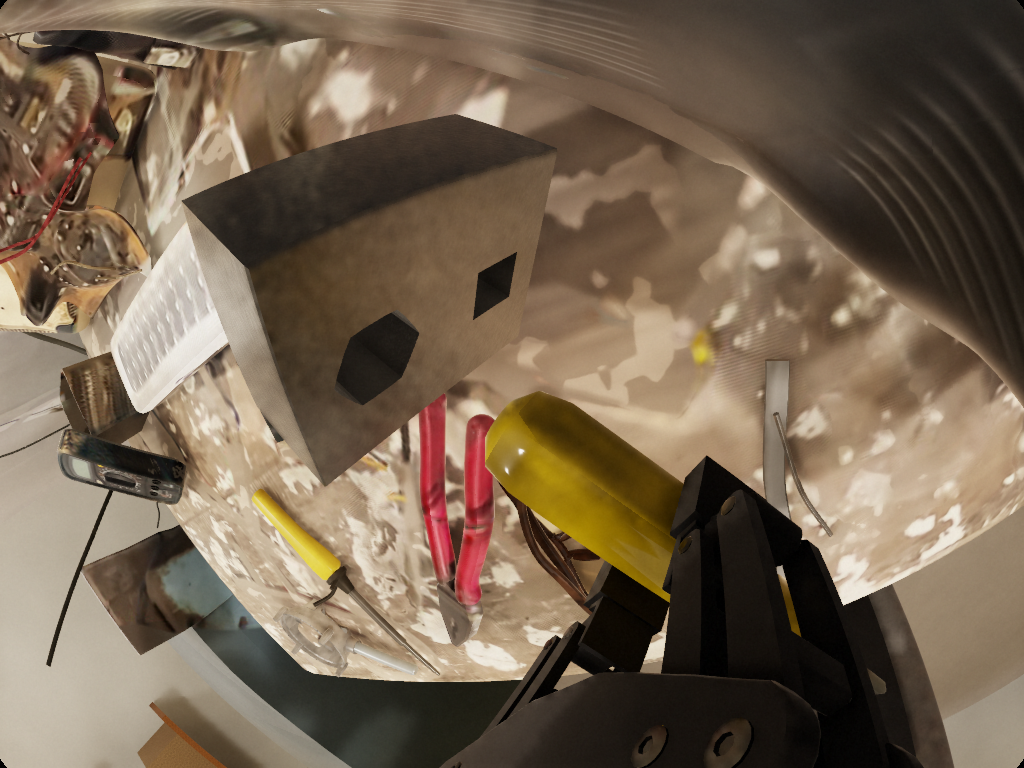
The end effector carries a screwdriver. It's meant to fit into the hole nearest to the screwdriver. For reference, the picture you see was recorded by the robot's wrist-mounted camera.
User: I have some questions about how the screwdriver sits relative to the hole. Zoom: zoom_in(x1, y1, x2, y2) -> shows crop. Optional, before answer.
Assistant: zoom_in(340, 80, 940, 680)
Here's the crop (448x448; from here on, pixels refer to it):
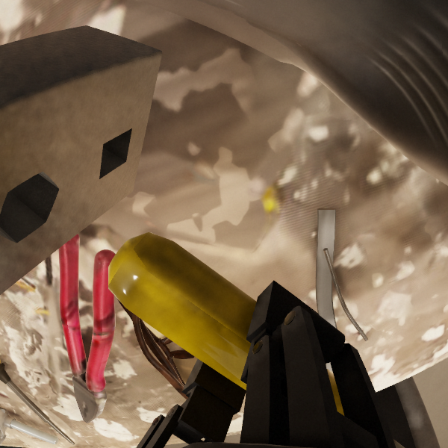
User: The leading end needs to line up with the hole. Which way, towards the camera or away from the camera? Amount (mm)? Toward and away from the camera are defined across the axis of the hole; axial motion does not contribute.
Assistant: Towards, 6.2 mm
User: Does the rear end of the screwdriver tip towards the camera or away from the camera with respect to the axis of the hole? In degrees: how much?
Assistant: Away, 8°
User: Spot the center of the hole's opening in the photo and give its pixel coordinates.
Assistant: (28, 208)
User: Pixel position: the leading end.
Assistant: (119, 253)
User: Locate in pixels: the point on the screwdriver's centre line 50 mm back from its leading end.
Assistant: (248, 346)
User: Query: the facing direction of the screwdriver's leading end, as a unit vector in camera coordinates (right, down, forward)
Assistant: [-0.80, -0.57, 0.18]
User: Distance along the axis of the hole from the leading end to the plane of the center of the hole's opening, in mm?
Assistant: 32.6 mm
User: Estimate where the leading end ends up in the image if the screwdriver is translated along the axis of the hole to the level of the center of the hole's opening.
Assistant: (48, 199)
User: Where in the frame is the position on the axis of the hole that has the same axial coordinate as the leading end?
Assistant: (101, 267)
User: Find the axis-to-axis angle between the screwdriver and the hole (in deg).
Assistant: 8°
